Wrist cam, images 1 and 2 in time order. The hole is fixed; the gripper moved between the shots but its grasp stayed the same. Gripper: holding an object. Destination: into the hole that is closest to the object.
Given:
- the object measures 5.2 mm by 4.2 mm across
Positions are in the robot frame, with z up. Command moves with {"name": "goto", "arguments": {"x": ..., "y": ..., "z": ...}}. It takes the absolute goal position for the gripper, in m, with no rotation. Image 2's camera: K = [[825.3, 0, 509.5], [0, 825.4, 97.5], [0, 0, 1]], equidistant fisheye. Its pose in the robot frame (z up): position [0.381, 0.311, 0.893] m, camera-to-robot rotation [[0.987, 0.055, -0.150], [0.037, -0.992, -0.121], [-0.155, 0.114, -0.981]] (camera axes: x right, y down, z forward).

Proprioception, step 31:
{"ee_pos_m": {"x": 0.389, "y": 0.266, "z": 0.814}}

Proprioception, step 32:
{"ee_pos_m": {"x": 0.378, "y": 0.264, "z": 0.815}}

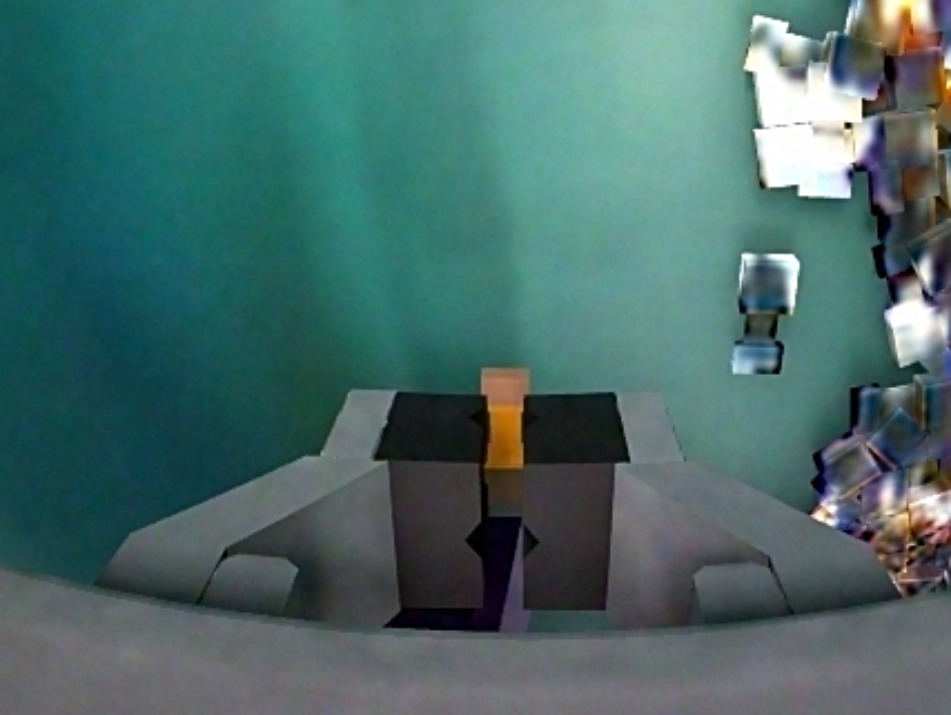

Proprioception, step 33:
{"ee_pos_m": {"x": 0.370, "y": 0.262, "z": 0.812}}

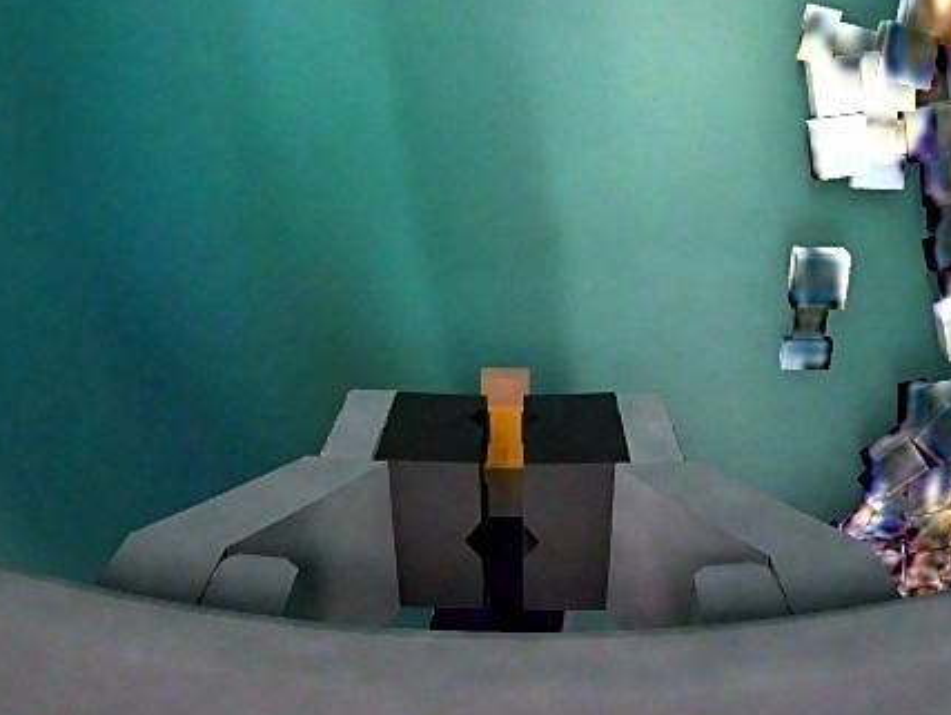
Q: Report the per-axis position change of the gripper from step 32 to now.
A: {"x": -0.008, "y": -0.002, "z": -0.003}
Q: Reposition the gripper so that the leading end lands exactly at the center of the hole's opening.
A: {"name": "goto", "arguments": {"x": 0.371, "y": 0.247, "z": 0.814}}
